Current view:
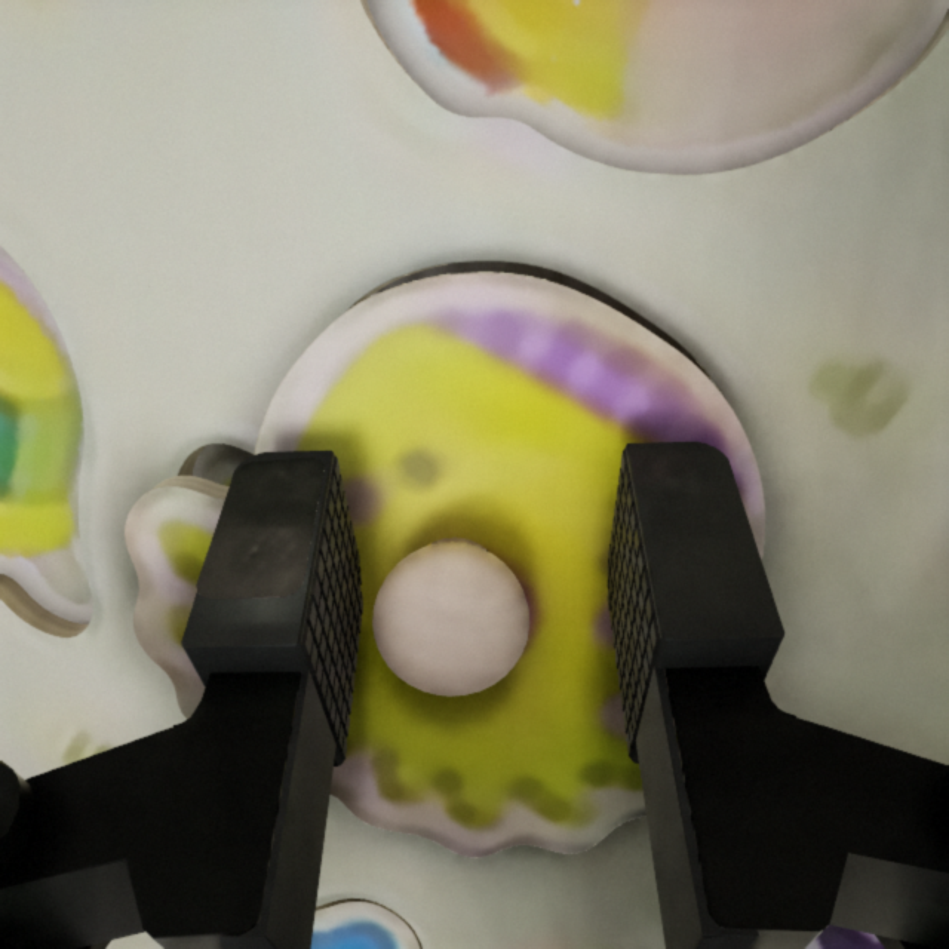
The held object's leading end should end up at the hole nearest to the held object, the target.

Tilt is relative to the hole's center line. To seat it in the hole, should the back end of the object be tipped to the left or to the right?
left
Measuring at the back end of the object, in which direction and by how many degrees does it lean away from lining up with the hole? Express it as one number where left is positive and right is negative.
-7°
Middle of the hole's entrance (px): (461, 570)
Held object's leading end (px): (455, 594)
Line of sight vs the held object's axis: 25 degrees
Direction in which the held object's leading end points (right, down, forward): [0.01, -0.28, 0.96]
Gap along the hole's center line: 5 mm
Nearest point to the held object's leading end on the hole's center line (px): (453, 591)
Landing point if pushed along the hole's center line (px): (463, 573)
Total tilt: 7 degrees
